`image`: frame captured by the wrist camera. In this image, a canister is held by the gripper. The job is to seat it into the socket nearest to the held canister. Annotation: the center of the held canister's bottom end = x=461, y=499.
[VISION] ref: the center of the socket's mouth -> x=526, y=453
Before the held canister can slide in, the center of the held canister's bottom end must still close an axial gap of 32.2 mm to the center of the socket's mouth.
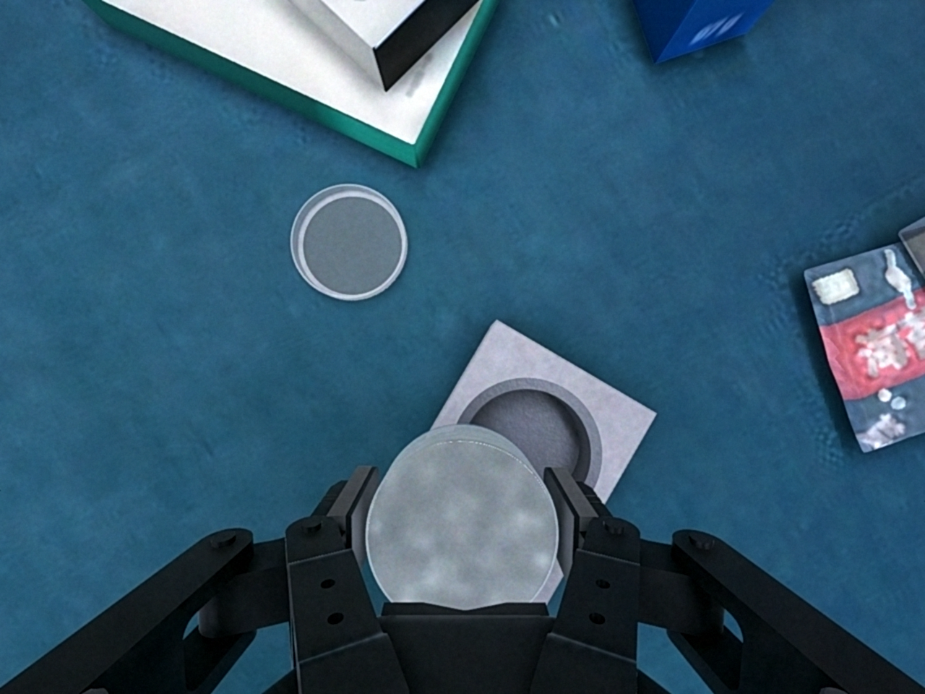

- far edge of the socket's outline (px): x=544, y=516
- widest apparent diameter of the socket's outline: 130 px
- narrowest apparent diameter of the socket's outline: 128 px
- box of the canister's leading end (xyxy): [385, 423, 536, 575]
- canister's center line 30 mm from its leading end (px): x=462, y=535
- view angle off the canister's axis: 19.4°
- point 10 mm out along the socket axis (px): x=529, y=459
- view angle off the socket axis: 15.8°
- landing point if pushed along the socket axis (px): x=461, y=474
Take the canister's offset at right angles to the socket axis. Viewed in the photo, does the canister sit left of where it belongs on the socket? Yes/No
Yes
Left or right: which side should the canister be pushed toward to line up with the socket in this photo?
right
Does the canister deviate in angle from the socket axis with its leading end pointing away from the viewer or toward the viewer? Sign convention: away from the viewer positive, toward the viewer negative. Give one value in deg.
-0.4
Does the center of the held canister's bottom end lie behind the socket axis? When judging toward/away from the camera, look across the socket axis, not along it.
yes
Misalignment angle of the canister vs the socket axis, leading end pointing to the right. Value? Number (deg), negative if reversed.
-0.9
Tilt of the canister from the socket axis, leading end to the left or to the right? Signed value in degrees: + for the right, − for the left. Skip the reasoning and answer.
-0.9
